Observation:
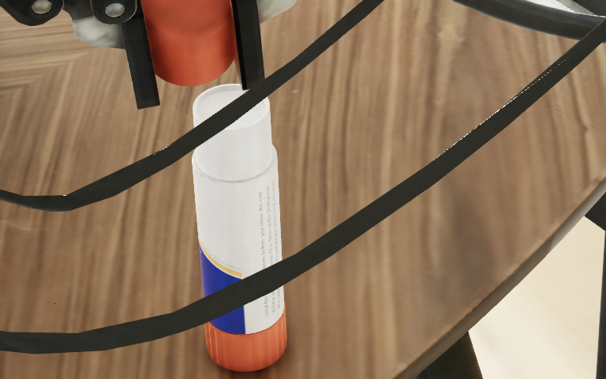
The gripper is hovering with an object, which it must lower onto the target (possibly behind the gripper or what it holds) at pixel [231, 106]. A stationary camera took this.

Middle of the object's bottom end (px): (189, 46)
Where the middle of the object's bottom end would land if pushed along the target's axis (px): (196, 124)
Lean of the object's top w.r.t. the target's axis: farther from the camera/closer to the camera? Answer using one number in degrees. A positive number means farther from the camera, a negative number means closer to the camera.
-24
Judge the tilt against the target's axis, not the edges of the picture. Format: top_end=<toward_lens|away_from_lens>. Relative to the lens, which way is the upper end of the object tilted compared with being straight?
top_end=toward_lens
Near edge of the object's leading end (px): (192, 86)
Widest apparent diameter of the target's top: 77 px
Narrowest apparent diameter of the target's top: 45 px
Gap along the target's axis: 0.0278 m
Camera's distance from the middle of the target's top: 55.6 cm
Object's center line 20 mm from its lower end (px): (186, 8)
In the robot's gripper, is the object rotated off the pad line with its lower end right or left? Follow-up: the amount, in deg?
Left, 1°
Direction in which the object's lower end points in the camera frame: [0.00, 0.45, 0.89]
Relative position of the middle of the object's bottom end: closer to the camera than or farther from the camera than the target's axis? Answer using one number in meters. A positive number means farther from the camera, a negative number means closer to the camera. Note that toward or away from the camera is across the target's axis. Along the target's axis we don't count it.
-0.0076
